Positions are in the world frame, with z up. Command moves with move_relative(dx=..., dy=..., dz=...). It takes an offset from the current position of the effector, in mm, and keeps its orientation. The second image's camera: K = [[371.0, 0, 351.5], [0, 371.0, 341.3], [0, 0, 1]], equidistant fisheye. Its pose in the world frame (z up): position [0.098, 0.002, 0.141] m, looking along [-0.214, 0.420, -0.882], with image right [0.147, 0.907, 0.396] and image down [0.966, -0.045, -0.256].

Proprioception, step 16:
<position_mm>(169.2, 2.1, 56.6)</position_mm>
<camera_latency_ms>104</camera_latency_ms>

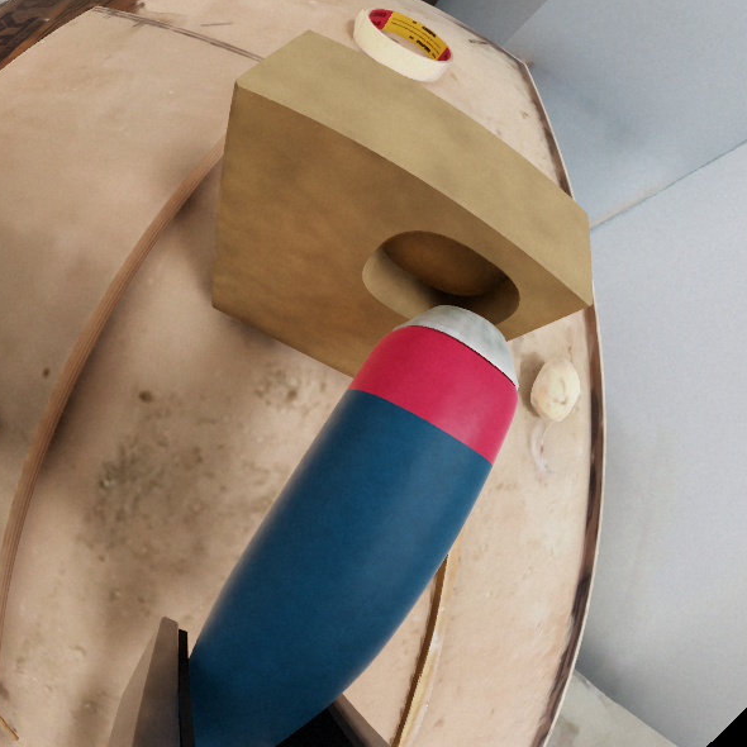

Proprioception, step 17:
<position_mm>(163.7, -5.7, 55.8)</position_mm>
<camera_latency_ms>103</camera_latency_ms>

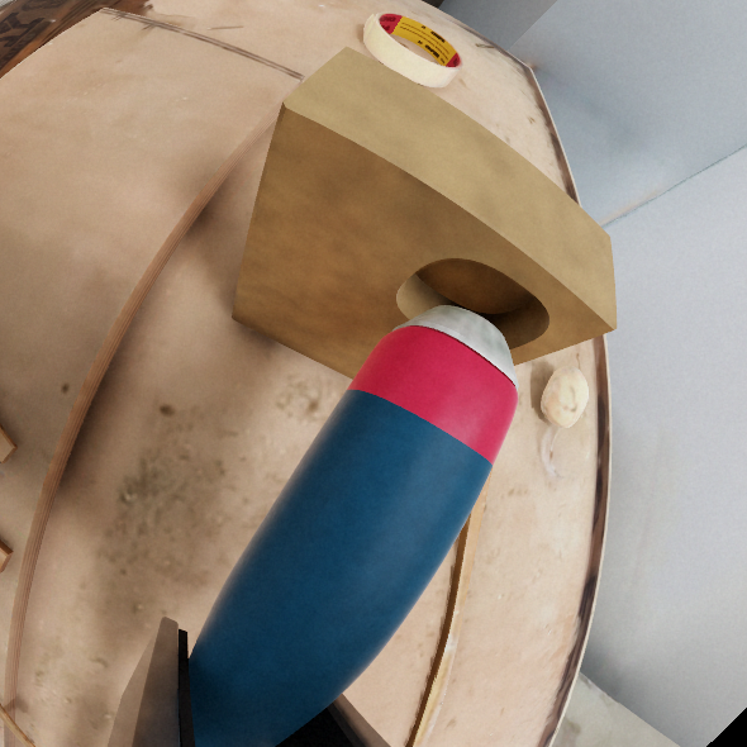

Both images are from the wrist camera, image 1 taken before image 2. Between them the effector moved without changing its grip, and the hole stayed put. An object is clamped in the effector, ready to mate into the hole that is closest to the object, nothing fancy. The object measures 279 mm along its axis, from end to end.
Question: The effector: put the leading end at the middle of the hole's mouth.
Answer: move_relative(dx=-4.4, dy=4.9, dz=-3.5)
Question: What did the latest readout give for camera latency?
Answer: 103 ms
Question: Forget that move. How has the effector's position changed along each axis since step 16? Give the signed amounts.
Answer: (-5.5, -7.8, -0.8)
